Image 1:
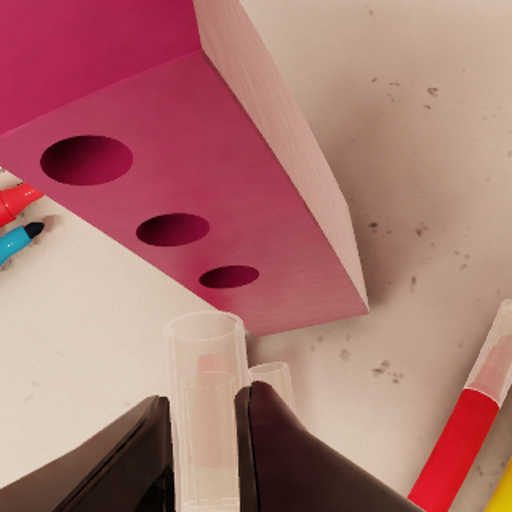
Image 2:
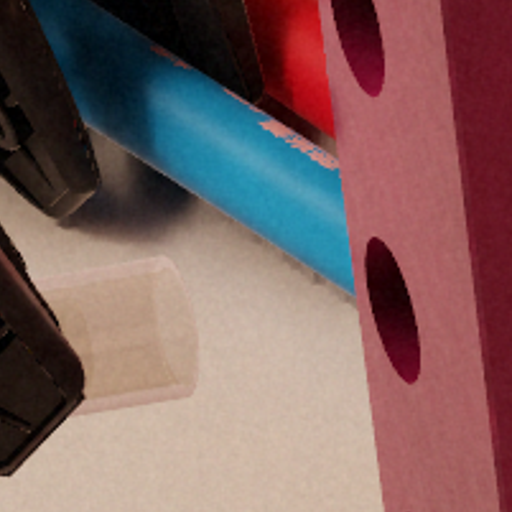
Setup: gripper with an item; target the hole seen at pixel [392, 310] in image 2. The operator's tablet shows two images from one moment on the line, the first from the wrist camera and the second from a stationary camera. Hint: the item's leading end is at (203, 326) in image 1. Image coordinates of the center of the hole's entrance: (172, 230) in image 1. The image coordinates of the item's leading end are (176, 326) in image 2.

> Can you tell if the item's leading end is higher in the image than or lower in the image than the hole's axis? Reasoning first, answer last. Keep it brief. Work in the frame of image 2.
Leading end at (176, 326), hole at (392, 310)
Gap along the axis ≈ 26.3 mm
Pushed straight in, it lands at (409, 264)
Its miss has a component of 39.7 px up in the image
Scale that way ≈ 9.29 px/mm
Offset = 39.7 / 9.29 = 4.3 mm
Answer: higher
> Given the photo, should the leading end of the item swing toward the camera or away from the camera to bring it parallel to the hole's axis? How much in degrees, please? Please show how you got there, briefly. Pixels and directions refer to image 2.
Leading end at (176, 326)
10 mm back along its center line: (84, 343)
If it were straight, that would be at (85, 350)
The difference has a component of 1.2 px toward the camera
At about 2.03 px/mm, that's 1.2 / 2.03 = 0.6 mm
Its rear end leans asin(0.6 / 10) = 3° that way, so its leading end points away from the camera
Answer: toward, 3 deg
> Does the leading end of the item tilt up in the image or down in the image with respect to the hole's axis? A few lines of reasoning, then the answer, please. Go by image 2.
Leading end at (176, 326)
10 mm back along its center line: (84, 343)
If it were straight, that would be at (85, 350)
The difference has a component of 7.5 px up in the image
At about 9.61 px/mm, that's 7.5 / 9.61 = 0.8 mm
Its rear end leans asin(0.8 / 10) = 5° that way, so its leading end points down in the image
Answer: down
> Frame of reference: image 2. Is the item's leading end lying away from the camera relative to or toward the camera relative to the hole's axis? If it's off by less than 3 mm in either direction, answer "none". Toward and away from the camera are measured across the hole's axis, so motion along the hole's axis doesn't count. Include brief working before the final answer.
Image 2: leading end at (176, 326), hole at (392, 310)
Image 1: leading end at (203, 326), hole at (172, 230)
Let g be the gap along the axis, d the offset away from image 2's camera, and s the offset downward in image 2
s ≈ -4.3 mm
In image 2 it looks 22.3 mm out along the axis: 0.96 g + 0.27 d = 22.3
In image 1 it looks 3.9 mm across the axis (right is positive): -0.63 d + 0.77 s = 3.9
Solving: g = 26.4 mm, d = -11.4 mm
Answer: toward
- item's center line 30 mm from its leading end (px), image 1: (215, 485)
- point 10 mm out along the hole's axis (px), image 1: (177, 272)
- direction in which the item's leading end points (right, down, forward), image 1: [-0.04, -0.94, 0.34]
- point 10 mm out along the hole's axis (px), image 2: (306, 333)
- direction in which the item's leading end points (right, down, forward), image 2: [0.90, -0.16, 0.40]
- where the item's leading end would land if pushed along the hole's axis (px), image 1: (189, 204)
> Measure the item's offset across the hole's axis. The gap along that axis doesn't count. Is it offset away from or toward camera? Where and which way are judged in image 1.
Toward
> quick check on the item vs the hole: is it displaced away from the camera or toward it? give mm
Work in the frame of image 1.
toward the camera, 11.4 mm
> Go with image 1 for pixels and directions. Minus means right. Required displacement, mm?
4.1 mm
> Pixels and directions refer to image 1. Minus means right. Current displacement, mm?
-4.1 mm
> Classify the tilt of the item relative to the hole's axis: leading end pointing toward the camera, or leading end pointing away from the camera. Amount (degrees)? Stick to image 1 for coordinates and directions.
away, 5 deg
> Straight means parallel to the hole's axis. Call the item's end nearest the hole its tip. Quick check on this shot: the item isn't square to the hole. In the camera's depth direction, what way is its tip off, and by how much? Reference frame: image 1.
Away from the camera, 5°
